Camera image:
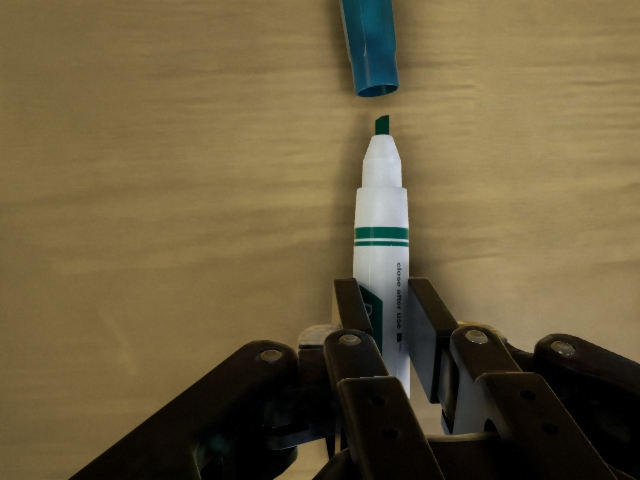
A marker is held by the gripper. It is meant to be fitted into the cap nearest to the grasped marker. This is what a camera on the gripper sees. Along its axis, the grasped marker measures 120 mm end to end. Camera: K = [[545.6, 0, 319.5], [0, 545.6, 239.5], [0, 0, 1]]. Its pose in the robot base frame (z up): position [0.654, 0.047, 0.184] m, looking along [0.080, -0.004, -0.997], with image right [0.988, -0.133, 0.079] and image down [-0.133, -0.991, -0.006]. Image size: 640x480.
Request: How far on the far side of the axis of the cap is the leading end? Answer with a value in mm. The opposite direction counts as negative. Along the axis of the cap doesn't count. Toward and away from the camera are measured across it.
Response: -3
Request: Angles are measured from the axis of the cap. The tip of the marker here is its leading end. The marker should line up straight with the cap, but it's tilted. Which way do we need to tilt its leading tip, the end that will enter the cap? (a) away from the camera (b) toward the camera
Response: b
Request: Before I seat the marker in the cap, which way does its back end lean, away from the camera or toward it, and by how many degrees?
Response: Toward the camera, by 4 degrees.
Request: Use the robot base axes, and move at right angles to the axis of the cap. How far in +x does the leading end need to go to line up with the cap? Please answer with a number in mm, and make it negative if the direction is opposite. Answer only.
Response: 0
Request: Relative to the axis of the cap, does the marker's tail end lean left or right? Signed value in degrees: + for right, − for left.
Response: -8
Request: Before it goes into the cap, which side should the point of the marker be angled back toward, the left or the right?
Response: It should be angled back toward the left.
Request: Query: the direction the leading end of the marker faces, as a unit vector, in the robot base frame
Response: [0.15, 0.99, -0.05]
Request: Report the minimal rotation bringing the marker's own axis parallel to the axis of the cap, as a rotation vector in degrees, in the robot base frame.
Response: [2, 0, 9]
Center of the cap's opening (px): (377, 90)
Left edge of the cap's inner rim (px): (357, 94)
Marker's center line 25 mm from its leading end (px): (382, 191)
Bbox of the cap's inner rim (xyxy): [357, 84, 397, 96]
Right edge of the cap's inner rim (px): (397, 87)
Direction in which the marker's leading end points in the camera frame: [0.02, -1.00, 0.06]
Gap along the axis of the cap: 8 mm
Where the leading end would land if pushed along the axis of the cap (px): (380, 88)
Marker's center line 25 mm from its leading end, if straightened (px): (394, 191)
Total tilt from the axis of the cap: 9°
